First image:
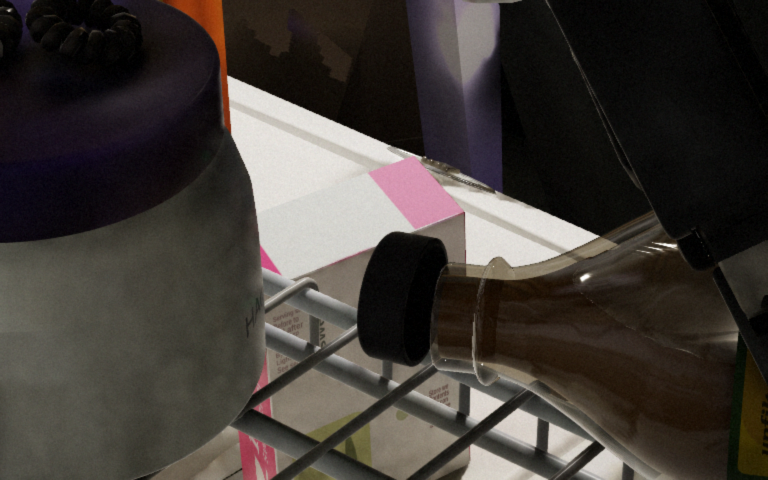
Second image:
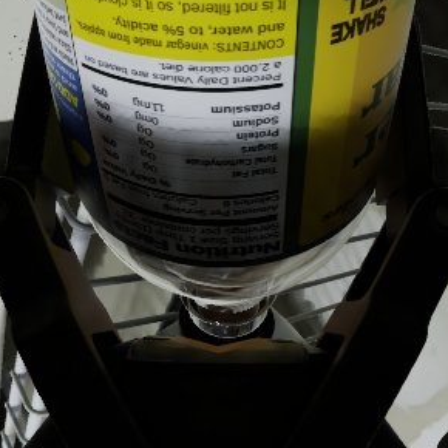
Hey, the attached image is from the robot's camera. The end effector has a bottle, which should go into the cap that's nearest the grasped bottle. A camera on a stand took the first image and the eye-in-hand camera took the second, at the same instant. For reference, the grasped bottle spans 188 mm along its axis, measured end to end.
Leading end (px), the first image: x=440, y=315
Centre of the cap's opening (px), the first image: x=425, y=302
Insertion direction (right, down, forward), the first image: [-0.92, -0.18, 0.34]
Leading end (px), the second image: x=228, y=305
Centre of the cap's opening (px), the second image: x=227, y=318
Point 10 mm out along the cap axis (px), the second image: x=230, y=298
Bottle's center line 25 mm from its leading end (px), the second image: x=227, y=256
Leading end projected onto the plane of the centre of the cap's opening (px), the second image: x=226, y=313
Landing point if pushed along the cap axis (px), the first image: x=423, y=312
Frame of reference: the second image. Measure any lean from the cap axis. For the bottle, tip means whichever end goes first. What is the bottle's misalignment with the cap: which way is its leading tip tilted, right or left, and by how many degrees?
Right, 6 degrees
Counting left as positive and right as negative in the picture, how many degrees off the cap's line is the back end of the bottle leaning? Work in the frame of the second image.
6°
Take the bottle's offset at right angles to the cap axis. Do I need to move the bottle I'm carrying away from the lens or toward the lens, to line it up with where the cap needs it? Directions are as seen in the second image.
I need to move it toward the lens.
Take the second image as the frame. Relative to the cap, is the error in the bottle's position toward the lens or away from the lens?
Away from the lens
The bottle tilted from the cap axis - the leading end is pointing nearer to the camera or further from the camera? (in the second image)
Further
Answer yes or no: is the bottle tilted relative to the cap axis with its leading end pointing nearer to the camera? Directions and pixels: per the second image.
No
